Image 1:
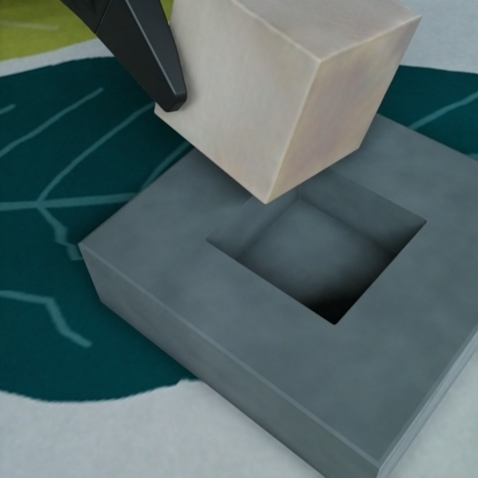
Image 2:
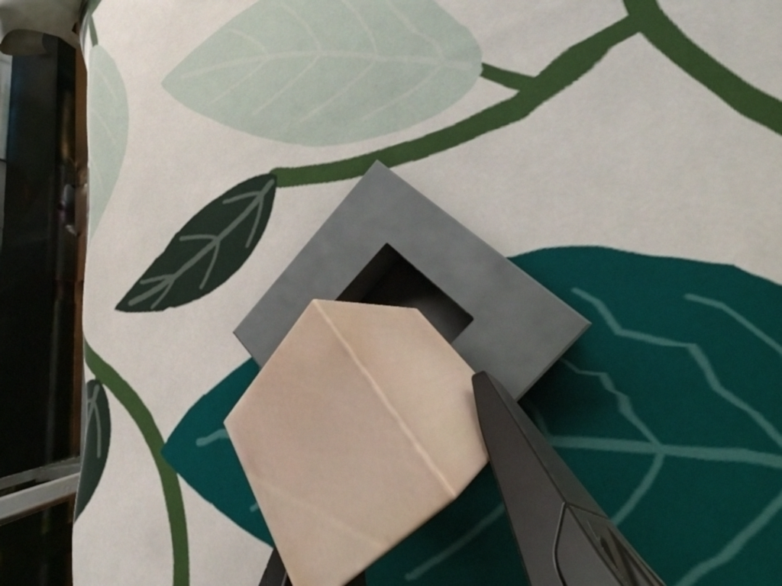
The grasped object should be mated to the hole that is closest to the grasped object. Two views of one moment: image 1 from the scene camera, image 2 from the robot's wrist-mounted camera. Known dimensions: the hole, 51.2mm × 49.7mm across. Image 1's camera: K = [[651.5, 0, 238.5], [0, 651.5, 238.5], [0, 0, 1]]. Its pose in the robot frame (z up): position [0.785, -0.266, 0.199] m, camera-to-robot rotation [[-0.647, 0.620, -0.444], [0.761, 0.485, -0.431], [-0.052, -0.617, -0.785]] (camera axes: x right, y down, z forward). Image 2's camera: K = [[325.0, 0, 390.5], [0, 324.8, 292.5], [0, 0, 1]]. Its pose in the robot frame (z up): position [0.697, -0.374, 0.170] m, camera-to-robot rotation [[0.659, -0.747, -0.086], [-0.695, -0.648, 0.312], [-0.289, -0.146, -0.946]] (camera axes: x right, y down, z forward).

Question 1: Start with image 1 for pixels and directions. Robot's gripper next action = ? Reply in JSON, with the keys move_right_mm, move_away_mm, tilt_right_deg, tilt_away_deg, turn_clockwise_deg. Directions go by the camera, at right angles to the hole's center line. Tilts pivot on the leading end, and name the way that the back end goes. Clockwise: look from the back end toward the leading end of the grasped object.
{"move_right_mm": 18.6, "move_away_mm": -29.1, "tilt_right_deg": -16, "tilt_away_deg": -5, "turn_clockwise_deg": -3}
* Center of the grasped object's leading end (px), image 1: (259, 131)
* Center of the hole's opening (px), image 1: (315, 230)
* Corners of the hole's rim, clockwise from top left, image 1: (204, 240), (299, 152), (427, 220), (336, 327)
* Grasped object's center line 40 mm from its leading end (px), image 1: (294, 22)
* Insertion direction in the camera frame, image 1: [0.05, 0.62, 0.79]
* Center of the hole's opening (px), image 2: (388, 321)
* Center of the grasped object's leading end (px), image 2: (417, 405)
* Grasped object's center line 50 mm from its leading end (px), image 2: (310, 452)
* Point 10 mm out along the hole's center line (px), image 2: (381, 319)
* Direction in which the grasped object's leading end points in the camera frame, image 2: [0.55, 0.08, 0.83]
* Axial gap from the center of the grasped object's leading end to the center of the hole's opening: 15.4 mm
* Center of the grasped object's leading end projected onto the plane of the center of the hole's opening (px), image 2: (425, 398)
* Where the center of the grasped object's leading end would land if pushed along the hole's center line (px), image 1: (260, 164)
